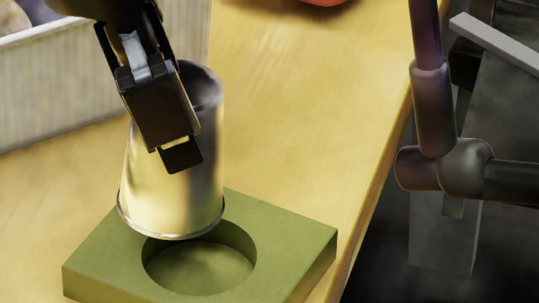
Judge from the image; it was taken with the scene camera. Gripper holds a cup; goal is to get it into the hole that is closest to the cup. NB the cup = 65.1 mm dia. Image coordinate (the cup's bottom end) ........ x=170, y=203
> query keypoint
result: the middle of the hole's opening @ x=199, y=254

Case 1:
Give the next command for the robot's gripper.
Swing the cup's upper end 4 degrees to the left, pivoting on its lower end. Shift the cup 17.0 mm to the right and 12.4 mm nearer to the camera. Then push it straight in.
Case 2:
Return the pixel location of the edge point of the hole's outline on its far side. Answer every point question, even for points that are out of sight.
x=198, y=215
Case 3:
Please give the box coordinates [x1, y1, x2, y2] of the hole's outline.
[141, 215, 257, 296]
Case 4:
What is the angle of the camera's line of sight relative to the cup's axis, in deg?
48 degrees
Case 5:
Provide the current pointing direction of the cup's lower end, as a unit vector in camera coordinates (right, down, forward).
[-0.10, 0.76, 0.64]
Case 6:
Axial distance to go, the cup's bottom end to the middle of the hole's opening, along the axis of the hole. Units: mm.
31.3 mm
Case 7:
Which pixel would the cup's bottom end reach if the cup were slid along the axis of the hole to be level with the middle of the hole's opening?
x=171, y=241
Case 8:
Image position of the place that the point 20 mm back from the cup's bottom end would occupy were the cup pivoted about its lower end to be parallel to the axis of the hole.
x=170, y=178
